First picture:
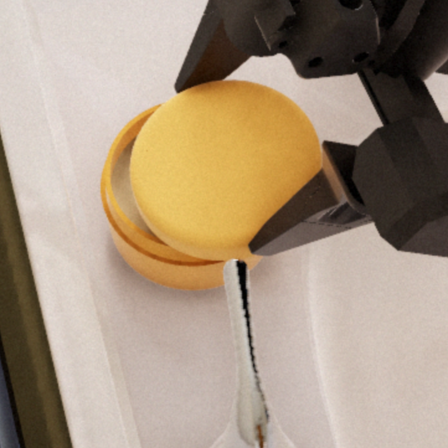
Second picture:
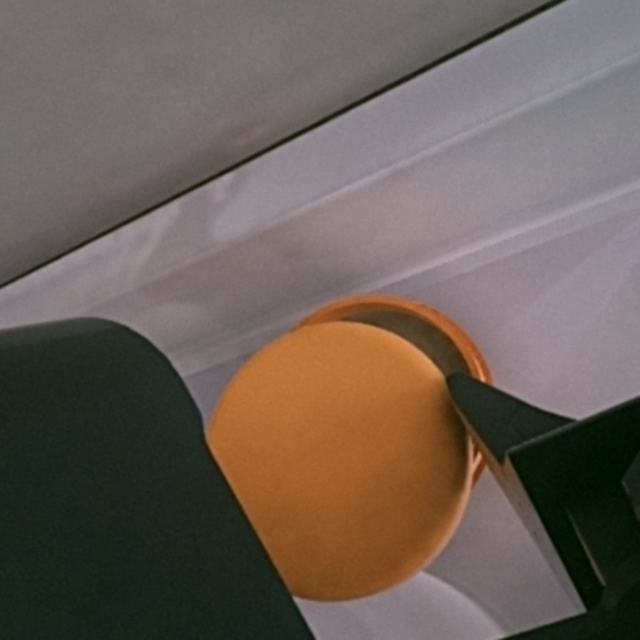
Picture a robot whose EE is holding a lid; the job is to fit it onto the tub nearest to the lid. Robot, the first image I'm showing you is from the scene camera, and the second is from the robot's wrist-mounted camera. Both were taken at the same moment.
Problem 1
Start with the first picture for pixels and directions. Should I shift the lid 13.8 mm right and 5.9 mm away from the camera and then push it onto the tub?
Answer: No. That move goes the wrong way. Tilt the lid's tail end 7° right, pivoting on its leading end. Shift the lid 13.8 mm left and 5.9 mm away from the camera. Then guide it straight on.
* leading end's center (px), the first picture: [228, 176]
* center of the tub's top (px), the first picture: [192, 172]
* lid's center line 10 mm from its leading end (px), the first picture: [225, 163]
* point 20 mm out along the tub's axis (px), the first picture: [191, 145]
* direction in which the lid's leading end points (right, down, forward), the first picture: [0.13, 0.48, 0.87]
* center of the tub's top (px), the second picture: [361, 412]
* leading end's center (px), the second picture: [335, 461]
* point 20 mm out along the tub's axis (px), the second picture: [339, 405]
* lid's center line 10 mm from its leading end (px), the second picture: [322, 456]
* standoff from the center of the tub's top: 7.1 mm
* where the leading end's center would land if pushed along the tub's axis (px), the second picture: [344, 461]
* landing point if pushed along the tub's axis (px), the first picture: [228, 185]

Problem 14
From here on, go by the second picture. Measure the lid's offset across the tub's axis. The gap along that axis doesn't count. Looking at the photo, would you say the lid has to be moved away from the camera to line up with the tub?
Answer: No

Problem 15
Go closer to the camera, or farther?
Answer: Closer.
